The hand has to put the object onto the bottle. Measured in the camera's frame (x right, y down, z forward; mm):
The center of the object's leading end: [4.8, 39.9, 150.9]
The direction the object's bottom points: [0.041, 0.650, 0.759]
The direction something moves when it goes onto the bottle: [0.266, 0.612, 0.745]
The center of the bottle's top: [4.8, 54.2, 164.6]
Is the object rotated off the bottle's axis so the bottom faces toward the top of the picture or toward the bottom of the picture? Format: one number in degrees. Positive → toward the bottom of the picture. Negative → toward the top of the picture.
1

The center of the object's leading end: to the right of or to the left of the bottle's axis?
Right

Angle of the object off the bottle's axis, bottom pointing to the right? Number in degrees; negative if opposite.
-13

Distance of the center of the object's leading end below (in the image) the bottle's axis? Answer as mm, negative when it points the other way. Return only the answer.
-2
